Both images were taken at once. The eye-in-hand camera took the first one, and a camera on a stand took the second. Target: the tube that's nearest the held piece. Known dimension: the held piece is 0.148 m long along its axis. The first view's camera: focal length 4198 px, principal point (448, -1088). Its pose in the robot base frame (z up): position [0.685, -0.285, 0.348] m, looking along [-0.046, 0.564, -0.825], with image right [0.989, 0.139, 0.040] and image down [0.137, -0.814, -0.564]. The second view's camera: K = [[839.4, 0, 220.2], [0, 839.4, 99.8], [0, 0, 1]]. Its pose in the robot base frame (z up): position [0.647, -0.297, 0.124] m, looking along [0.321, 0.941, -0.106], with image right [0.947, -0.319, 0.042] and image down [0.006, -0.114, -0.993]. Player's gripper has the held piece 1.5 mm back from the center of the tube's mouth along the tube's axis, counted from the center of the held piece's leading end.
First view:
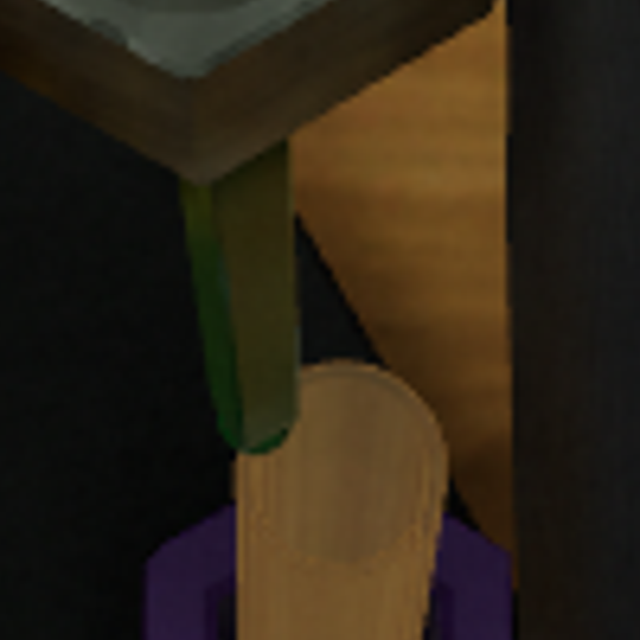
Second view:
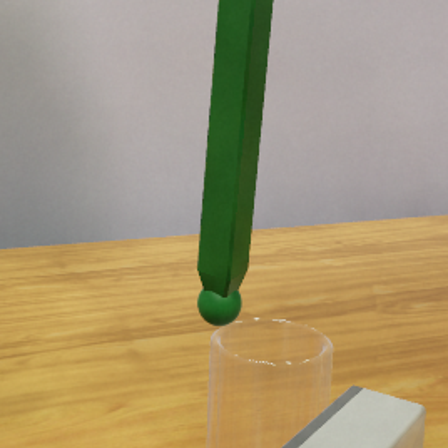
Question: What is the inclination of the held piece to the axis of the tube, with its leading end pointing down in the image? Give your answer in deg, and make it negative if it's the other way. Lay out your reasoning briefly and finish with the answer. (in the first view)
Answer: Leading end at (256, 420)
50 mm back along its center line: (242, 266)
If it were straight, that would be at (259, 149)
The difference has a component of 114.8 px down in the image
At about 20.31 px/mm, that's 114.8 / 20.31 = 5.7 mm
Its upper end leans asin(5.7 / 50) = 7° that way, so its leading end points up in the image
So: -7
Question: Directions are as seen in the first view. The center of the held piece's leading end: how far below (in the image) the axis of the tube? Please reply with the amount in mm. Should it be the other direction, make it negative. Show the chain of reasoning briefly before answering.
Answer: Leading end at (256, 420), tube at (341, 468)
Gap along the axis ≈ 1.5 mm
Pushed straight in, it lands at (256, 426)
Its miss has a component of 40.8 px up in the image
Scale that way ≈ 17.33 px/mm
Offset = 40.8 / 17.33 = 2.4 mm
So: -2.4
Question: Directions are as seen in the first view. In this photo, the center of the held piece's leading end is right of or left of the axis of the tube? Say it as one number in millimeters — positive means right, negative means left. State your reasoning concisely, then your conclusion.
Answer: Leading end at (256, 420), tube at (341, 468)
Gap along the axis ≈ 1.5 mm
Pushed straight in, it lands at (256, 426)
Its miss has a component of 85.7 px left
Scale that way ≈ 16.8 px/mm
Offset = 85.7 / 16.8 = 5.1 mm
So: -5.1
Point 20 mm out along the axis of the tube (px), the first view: (348, 375)
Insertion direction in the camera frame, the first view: [-0.04, 0.56, 0.82]
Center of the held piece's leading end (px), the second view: (217, 323)
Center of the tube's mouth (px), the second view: (271, 339)
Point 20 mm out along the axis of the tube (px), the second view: (281, 147)
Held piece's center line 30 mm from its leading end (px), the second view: (243, 33)
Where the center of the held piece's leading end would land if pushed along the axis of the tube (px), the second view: (217, 337)
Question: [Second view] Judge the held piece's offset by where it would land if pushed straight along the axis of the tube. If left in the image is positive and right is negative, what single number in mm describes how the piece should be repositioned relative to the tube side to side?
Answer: -5.6 mm
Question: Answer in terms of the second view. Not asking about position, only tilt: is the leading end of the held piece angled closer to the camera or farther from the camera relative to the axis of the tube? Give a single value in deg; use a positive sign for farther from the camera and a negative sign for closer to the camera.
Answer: 6
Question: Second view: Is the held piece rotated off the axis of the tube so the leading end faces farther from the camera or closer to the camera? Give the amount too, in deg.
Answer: Farther, 6 deg
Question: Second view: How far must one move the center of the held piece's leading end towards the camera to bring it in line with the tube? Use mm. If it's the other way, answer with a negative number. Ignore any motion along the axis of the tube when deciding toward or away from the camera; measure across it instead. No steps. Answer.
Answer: -0.4
